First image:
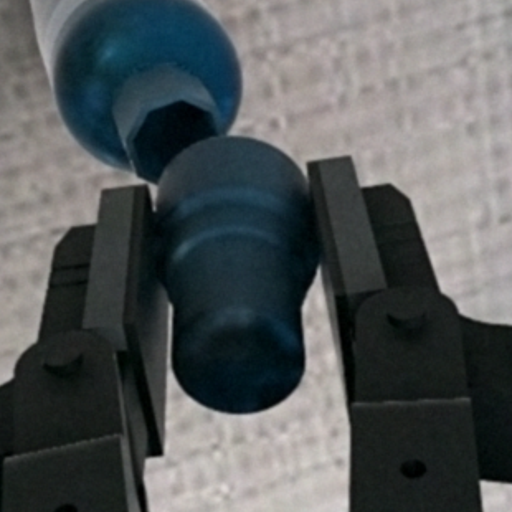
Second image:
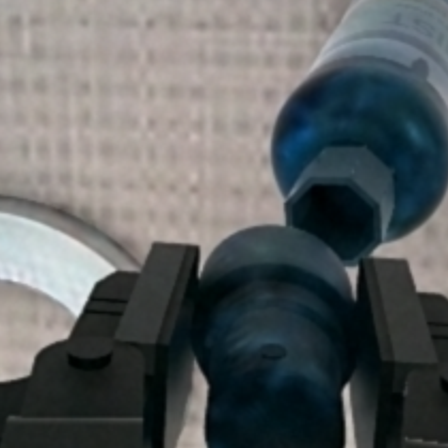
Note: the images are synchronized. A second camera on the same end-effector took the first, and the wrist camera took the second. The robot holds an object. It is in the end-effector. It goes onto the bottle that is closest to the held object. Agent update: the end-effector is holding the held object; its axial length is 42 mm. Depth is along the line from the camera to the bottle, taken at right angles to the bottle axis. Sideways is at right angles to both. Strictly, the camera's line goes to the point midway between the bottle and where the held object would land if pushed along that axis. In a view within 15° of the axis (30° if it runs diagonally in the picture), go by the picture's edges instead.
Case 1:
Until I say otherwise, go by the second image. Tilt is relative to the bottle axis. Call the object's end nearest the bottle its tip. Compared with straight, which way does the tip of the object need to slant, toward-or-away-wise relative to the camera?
Toward the camera

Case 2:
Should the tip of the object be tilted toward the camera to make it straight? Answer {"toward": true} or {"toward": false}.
{"toward": true}

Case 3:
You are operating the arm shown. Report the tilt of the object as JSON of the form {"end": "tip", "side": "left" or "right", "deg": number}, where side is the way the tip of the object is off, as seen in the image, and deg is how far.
{"end": "tip", "side": "left", "deg": 9}

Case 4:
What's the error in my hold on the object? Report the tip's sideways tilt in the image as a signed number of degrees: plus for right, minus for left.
-9°

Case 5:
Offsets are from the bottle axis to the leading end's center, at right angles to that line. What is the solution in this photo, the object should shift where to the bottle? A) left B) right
B

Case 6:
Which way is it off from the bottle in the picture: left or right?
Left

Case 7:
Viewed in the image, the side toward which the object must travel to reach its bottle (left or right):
Right
